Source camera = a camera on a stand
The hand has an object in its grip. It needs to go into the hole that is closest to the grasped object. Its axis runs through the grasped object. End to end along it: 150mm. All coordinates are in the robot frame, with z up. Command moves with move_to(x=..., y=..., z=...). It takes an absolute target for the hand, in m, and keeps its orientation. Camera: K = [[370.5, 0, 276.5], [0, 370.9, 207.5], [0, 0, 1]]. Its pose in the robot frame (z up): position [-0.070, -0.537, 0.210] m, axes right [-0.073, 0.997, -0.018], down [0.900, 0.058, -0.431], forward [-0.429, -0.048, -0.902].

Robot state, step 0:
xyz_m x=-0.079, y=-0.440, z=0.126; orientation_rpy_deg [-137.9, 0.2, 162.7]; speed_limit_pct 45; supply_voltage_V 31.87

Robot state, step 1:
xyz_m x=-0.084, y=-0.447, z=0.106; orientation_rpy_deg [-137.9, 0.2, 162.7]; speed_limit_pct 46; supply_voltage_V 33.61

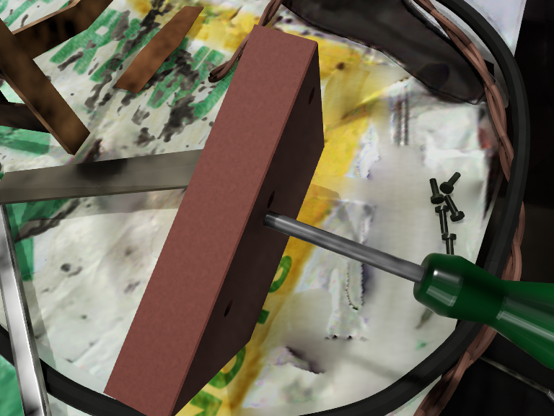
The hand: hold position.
move_to(x=-0.084, y=-0.447, z=0.106)

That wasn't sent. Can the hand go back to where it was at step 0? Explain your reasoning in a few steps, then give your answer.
Now at x=-0.084, y=-0.447, z=0.106
Move by x=0.005, y=0.007, z=0.020
x: -0.084 + 0.005 = -0.079
y: -0.447 + 0.007 = -0.440
z: 0.106 + 0.020 = 0.126
Answer: move_to(x=-0.079, y=-0.440, z=0.126)
